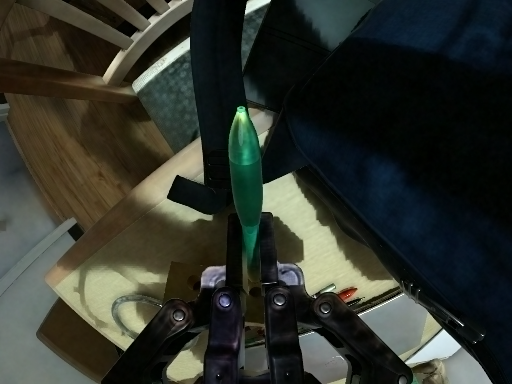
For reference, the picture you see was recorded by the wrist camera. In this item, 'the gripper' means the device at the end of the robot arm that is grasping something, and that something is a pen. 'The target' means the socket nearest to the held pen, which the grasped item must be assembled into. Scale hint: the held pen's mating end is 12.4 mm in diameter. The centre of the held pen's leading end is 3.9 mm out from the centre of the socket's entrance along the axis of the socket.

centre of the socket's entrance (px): [256, 289]
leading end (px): [255, 279]
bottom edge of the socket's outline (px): [256, 297]
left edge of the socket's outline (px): [247, 289]
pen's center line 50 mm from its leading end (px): [253, 252]
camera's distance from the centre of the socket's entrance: 18.9 cm
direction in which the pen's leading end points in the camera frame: [0.03, 0.65, 0.76]
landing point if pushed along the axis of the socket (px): [255, 280]
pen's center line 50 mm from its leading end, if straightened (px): [255, 258]
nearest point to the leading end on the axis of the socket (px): [256, 288]

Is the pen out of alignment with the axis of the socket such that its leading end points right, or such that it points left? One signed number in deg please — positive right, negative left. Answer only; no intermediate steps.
2

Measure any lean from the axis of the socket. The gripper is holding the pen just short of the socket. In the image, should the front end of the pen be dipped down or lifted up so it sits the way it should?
up

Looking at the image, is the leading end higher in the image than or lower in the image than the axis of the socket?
higher

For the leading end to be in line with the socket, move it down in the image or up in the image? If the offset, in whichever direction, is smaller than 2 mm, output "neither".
down
